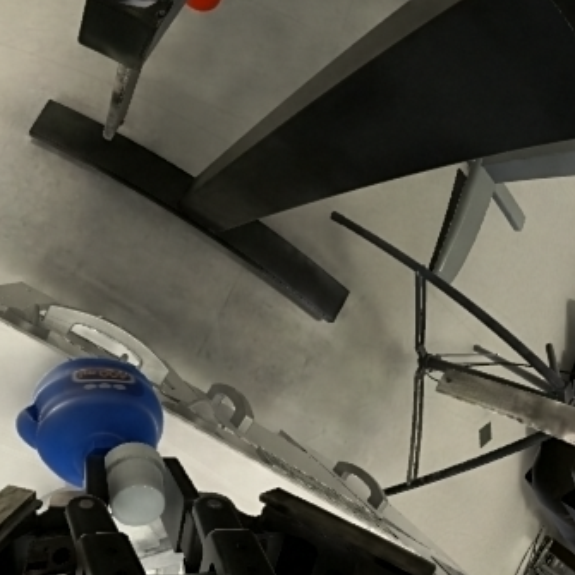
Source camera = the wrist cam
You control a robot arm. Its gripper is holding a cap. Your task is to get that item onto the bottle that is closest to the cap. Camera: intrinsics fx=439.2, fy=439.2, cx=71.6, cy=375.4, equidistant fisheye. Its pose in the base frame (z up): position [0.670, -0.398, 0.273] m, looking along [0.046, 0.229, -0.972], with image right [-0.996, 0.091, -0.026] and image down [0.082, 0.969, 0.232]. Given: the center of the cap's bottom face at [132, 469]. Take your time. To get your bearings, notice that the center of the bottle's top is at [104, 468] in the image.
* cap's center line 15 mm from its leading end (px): [135, 492]
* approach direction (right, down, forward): [0.03, -0.23, 0.97]
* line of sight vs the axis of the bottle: 26°
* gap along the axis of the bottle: 6.3 mm
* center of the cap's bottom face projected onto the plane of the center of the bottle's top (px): [130, 462]
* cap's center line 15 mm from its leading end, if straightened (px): [136, 487]

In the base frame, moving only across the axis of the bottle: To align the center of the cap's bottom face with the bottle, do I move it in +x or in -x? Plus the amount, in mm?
+x, 10.5 mm

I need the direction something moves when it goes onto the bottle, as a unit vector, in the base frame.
[0.00, 0.00, -1.00]

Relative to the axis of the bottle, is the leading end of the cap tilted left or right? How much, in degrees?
right, 2°

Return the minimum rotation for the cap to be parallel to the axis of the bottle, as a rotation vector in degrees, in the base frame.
[8, -1, 0]

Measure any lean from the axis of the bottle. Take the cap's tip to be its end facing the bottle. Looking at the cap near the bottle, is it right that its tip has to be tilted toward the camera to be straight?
No
